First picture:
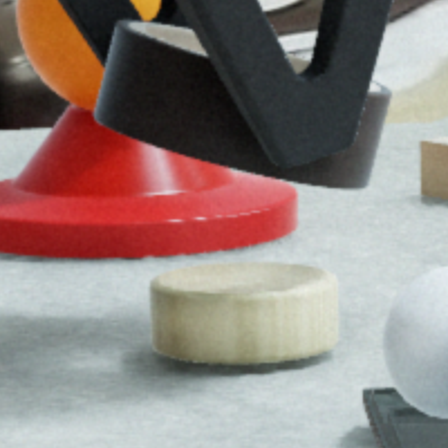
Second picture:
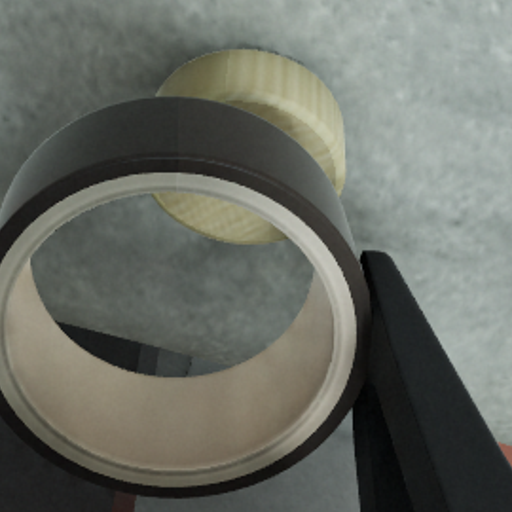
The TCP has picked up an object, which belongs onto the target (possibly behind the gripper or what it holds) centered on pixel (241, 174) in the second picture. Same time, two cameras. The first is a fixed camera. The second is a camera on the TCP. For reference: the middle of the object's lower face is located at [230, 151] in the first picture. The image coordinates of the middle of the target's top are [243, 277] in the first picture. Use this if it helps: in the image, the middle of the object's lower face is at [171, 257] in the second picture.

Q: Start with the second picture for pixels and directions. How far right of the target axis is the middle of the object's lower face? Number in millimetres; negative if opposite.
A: -9

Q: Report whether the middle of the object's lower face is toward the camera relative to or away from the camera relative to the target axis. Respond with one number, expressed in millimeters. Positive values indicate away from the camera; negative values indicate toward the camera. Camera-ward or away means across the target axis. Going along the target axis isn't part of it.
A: -2

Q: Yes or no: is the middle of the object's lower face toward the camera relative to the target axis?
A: Yes

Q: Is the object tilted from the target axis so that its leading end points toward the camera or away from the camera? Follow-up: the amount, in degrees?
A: Away, 14.9°

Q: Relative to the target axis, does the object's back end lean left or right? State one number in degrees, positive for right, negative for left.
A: 4.9

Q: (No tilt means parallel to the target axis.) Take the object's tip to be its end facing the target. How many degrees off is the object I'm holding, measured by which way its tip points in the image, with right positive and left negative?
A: -4.9°

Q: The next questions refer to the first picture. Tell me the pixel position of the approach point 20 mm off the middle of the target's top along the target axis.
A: [240, 161]

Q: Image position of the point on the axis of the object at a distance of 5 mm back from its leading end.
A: [237, 123]

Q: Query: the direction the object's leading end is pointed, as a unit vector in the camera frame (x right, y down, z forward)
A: [-0.25, 0.96, 0.13]

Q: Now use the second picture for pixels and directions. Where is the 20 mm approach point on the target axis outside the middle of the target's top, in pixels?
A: [233, 274]

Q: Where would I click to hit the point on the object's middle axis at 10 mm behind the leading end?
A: [170, 302]

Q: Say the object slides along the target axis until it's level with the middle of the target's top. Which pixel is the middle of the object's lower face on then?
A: [187, 157]

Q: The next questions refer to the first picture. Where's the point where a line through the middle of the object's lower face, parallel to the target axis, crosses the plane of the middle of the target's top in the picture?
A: [233, 268]

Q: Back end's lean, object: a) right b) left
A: a

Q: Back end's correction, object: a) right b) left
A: b
